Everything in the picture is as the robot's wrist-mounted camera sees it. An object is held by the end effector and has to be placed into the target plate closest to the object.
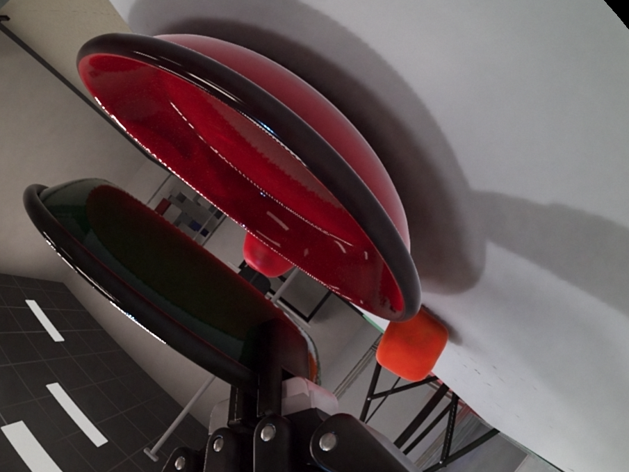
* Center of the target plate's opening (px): (235, 196)
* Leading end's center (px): (208, 258)
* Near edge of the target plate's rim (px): (268, 137)
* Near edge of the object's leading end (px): (217, 256)
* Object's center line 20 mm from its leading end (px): (189, 283)
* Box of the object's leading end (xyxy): [105, 176, 314, 338]
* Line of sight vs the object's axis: 88°
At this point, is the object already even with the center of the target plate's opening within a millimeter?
No
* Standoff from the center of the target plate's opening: 40.4 mm
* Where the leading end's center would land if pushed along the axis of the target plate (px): (248, 208)
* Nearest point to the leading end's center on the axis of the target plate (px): (193, 247)
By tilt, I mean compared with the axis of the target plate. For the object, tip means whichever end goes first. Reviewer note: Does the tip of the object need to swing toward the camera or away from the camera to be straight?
The tip needs to swing 5° toward the camera.
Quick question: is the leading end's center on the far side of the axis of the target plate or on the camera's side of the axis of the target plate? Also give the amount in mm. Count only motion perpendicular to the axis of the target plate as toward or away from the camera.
Hard to tell from this view: probably between 9.0 mm to the camera's side and 8.0 mm to the far side. A closer look or another angle would help.
